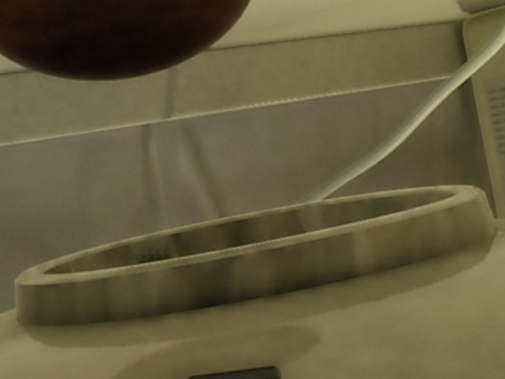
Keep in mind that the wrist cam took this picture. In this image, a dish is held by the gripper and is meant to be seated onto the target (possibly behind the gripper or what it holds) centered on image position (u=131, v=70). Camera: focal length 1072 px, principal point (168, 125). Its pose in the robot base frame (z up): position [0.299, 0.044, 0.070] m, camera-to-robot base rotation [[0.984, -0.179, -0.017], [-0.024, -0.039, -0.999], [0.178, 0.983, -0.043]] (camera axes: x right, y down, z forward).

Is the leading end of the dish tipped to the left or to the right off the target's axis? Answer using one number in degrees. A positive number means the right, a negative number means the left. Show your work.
Leading end at (248, 226)
20 mm back along its center line: (269, 332)
If it were straight, that would be at (267, 332)
The difference has a component of 1.7 px to the right
At about 5.4 px/mm, that's 1.7 / 5.4 = 0.3 mm
Its tail end leans asin(0.3 / 20) = 1° that way, so its leading end points to the left
=> -1

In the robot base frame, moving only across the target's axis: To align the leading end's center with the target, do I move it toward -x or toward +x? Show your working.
Move to the right ≈ -16.5 mm, along [1.00, 0.00, 0.00]
Move away from the viewer ≈ 7.0 mm, along [0.00, -1.00, 0.00]
x: -16.5 × 1.0 + 7.0 × 0.0 = -16.5 mm
=> -x

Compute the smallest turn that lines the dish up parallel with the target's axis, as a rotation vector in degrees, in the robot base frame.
[0, -1, 0]

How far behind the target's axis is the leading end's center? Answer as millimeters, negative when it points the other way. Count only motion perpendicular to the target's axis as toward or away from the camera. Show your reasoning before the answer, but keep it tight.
Leading end at (248, 226), target at (131, 70)
Gap along the axis ≈ 33.2 mm
Pushed straight on, it lands at (215, 51)
Its miss has a component of 3.7 px toward the viewer
Scale that way ≈ 0.53 px/mm
Offset = 3.7 / 0.53 = 7.0 mm
=> -7.0

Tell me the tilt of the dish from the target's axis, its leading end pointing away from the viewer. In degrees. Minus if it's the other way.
0

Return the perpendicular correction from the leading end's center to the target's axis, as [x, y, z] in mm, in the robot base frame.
[-16.5, -7.0, 0.0]

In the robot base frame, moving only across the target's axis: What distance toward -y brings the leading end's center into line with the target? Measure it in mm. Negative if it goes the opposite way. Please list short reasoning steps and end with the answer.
Move to the right ≈ -16.5 mm, along [1.00, 0.00, 0.00]
Move away from the viewer ≈ 7.0 mm, along [0.00, -1.00, 0.00]
y: -16.5 × 0.0 + 7.0 × -1.0 = -7.0 mm
=> 7.0

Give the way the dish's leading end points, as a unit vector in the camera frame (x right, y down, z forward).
[-0.19, -0.98, 0.04]

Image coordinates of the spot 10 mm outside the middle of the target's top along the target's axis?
(140, 121)

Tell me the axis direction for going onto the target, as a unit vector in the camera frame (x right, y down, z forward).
[-0.18, -0.98, 0.04]

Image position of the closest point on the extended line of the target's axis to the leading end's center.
(161, 239)
